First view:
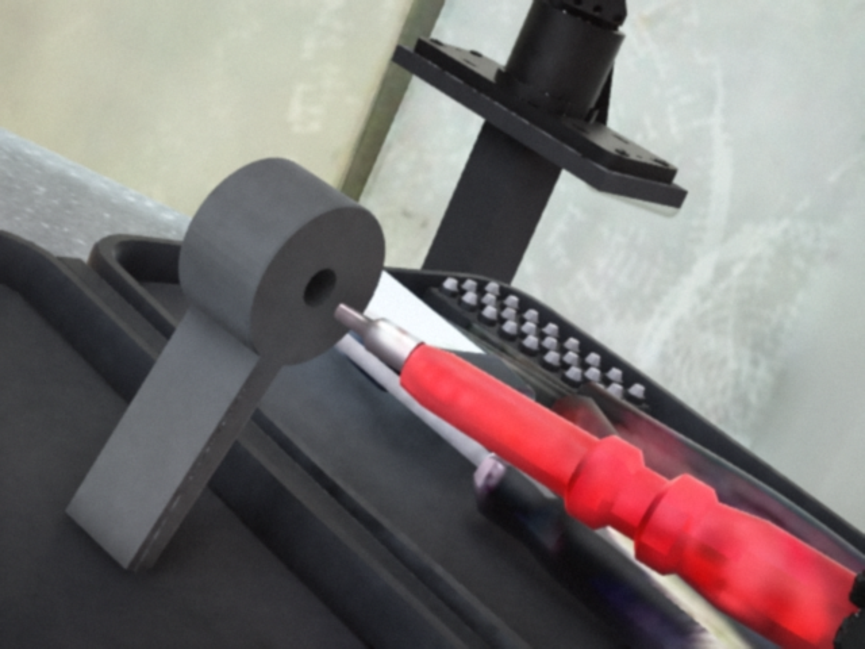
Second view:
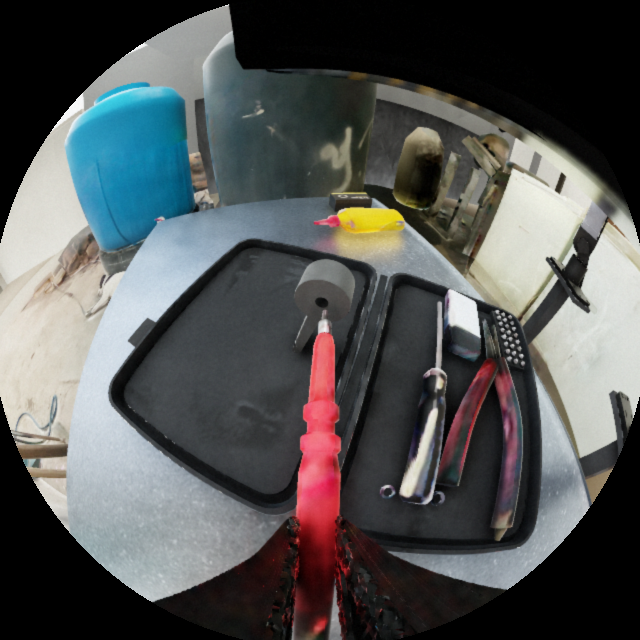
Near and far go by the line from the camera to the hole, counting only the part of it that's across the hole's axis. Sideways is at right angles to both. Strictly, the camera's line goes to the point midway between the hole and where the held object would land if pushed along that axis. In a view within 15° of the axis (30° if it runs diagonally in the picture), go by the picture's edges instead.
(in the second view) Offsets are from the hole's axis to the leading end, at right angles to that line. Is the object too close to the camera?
No.
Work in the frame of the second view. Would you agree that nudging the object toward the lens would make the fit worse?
No
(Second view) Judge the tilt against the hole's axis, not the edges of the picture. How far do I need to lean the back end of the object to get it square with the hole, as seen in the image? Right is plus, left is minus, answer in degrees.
-11°
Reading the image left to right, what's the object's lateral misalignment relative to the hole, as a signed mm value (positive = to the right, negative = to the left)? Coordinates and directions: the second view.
+3 mm
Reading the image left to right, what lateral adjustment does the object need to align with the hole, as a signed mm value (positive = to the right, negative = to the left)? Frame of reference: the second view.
-3 mm
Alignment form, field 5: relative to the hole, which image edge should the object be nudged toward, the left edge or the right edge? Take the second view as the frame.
Left edge
